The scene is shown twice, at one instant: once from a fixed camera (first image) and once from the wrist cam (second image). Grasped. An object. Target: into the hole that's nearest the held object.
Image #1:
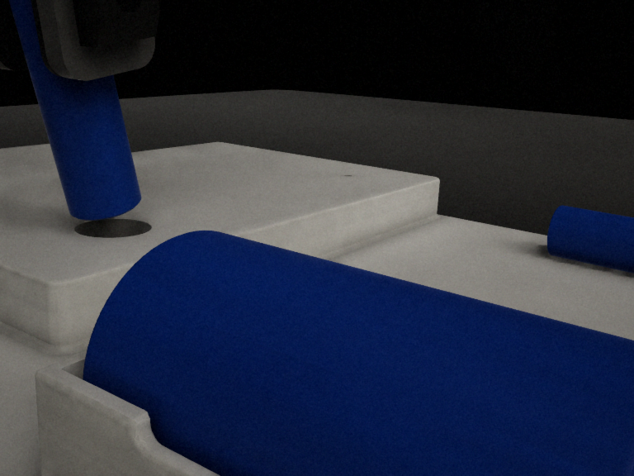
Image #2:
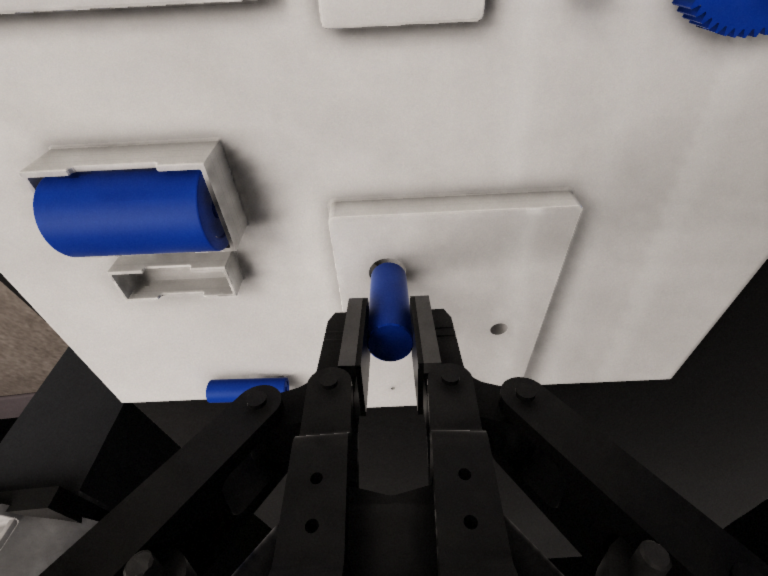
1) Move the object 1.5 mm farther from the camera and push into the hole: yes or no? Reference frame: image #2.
No. Swing the object's rear end 14° farther from the camera, pivoting on its leading end. Then make that move, and push it straight in.

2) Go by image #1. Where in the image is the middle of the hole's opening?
(113,227)

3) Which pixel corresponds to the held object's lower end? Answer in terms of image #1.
(106,205)

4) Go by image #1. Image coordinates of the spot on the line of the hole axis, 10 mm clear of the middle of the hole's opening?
(112,184)

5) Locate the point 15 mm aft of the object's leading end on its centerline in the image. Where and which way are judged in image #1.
(90,142)

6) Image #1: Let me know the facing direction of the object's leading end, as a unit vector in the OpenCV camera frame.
[0.10, 0.88, 0.46]

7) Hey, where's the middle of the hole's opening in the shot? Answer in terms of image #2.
(387,272)

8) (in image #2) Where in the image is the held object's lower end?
(388,278)

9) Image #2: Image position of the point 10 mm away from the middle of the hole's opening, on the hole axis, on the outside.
(388,287)

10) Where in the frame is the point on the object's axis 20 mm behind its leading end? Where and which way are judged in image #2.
(389,300)

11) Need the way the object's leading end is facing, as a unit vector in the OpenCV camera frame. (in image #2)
[0.00, -0.48, 0.88]

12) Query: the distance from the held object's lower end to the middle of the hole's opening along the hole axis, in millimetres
5.3

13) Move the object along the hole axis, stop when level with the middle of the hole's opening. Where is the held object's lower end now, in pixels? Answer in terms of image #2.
(388,270)

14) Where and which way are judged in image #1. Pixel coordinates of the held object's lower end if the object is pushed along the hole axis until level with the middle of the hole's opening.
(107,228)

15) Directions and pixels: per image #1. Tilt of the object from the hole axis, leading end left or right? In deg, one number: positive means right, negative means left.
11

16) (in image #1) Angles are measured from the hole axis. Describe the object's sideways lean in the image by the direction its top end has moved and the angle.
Left, 11°
